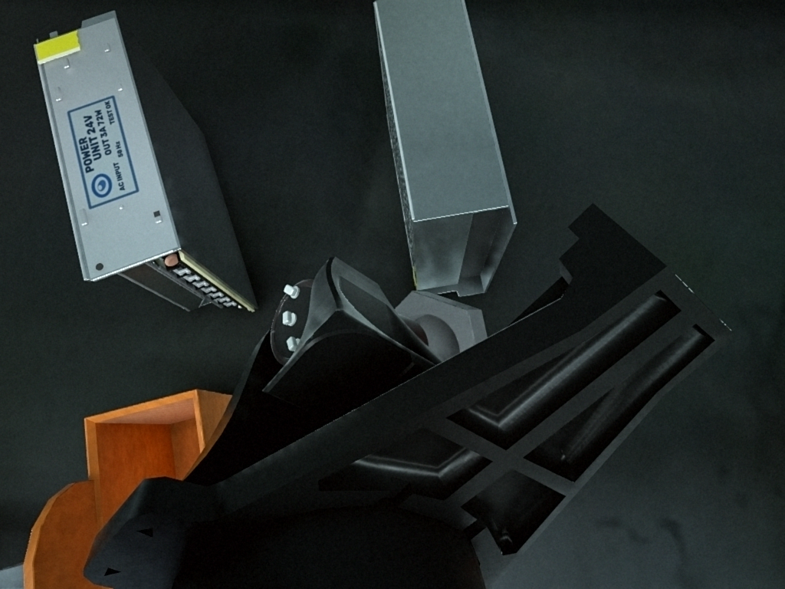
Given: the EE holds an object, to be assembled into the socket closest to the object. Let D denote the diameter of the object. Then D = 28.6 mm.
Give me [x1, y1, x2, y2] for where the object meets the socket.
[250, 180, 580, 510]
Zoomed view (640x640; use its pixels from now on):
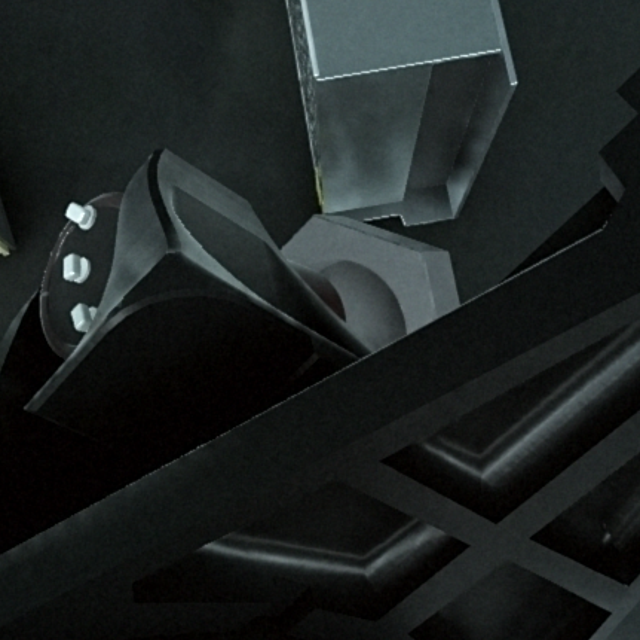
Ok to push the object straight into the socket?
Not yet. Swing the object's tail end 18 degrees down in the image and 12 degrees closer to the camera, pivoting on its leading end. Shift the object 3 mm farther from the camera. Then guide it straight in.
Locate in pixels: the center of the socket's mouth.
x=336, y=334
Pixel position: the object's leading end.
x=292, y=339
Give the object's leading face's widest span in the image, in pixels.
145 px
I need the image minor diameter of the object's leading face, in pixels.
104 px
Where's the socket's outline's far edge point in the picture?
x=272, y=345
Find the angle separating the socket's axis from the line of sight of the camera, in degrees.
26 degrees
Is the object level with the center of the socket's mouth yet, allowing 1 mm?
no
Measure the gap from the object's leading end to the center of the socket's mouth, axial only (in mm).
27 mm
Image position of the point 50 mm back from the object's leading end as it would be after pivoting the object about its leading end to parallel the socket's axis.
x=137, y=366
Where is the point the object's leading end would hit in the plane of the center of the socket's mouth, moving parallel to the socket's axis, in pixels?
x=349, y=330
